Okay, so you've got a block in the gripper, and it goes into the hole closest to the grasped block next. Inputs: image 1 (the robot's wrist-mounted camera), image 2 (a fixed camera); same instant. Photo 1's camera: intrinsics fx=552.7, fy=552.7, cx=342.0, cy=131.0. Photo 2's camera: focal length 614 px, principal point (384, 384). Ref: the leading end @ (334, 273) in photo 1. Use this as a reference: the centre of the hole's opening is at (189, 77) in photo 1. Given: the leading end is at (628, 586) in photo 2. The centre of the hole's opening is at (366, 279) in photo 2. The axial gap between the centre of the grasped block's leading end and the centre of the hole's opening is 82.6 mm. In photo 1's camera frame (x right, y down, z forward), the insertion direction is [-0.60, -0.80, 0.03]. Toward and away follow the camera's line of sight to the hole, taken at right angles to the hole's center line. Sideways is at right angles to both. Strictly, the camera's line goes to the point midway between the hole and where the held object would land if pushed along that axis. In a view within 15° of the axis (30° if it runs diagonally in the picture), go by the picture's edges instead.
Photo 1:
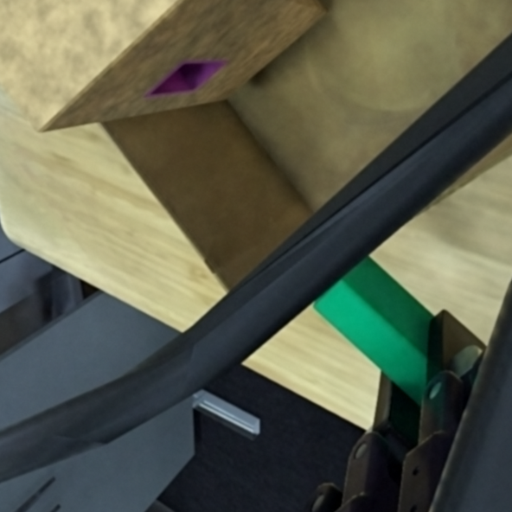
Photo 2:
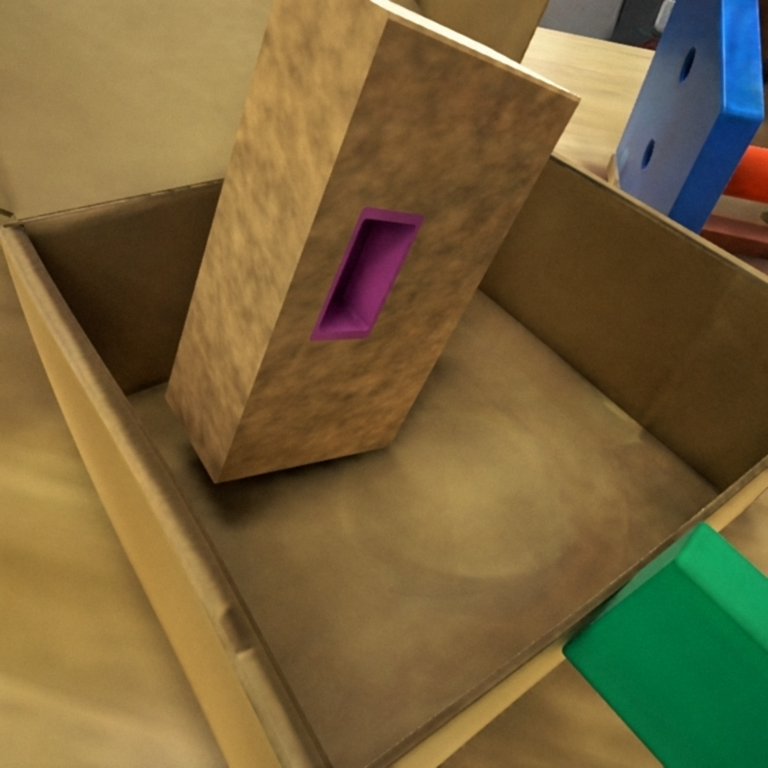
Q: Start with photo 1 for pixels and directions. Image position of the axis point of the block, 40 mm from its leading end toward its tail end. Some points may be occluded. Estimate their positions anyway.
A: (420, 351)
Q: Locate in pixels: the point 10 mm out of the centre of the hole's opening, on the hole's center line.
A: (206, 101)
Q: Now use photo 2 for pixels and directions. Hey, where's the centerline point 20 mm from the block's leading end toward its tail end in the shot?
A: (735, 694)
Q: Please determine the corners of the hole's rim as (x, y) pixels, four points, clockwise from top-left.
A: (364, 218), (417, 225), (367, 330), (316, 332)
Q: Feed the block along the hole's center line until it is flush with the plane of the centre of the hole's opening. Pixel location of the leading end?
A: (351, 295)
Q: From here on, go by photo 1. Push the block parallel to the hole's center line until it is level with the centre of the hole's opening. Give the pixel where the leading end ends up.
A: (190, 81)
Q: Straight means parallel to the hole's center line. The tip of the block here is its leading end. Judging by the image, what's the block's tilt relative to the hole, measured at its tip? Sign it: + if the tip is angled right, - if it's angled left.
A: -10°
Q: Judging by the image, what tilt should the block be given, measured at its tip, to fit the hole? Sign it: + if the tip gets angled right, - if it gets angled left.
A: 10°
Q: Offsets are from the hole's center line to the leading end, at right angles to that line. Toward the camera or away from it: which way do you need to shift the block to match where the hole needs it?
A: Toward
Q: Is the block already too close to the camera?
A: No
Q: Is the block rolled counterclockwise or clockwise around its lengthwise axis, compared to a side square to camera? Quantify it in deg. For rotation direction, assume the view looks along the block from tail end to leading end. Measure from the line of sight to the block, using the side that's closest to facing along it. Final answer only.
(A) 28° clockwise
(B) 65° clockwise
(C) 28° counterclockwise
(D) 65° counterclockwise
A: C
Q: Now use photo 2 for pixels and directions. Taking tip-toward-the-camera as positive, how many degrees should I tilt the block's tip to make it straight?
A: -10 degrees
